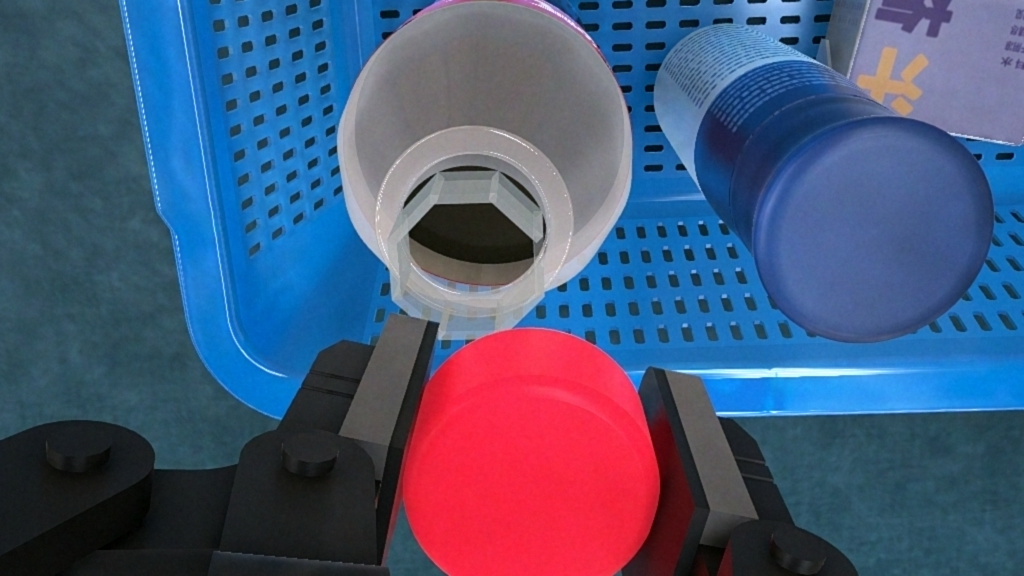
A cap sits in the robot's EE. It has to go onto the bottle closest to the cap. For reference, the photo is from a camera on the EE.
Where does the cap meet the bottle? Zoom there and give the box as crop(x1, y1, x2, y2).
crop(220, 66, 730, 576)
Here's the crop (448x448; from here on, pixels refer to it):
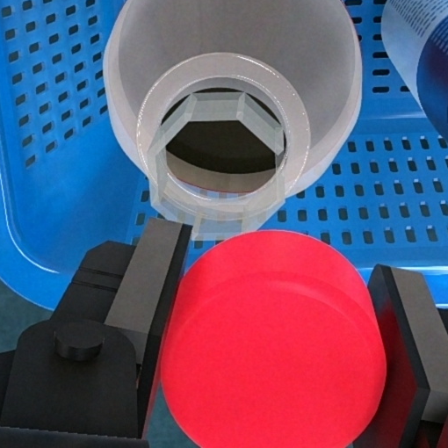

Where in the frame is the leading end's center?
(271, 318)

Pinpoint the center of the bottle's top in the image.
(216, 178)

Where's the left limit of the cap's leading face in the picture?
(171, 312)

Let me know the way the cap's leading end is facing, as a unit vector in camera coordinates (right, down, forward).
[0.00, -0.35, 0.94]

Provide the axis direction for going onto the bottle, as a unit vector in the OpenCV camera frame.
[0.01, -0.36, 0.93]

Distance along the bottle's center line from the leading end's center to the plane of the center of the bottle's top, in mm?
22.3 mm

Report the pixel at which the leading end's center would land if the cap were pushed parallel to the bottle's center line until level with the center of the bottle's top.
(271, 254)

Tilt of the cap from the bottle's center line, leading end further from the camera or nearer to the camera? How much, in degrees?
further, 1 deg

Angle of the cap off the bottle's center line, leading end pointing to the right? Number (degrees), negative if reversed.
-1

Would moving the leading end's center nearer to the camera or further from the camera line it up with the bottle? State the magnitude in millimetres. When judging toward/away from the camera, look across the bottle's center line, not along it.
nearer, 13.1 mm

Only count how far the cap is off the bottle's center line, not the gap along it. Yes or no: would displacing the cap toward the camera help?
Yes
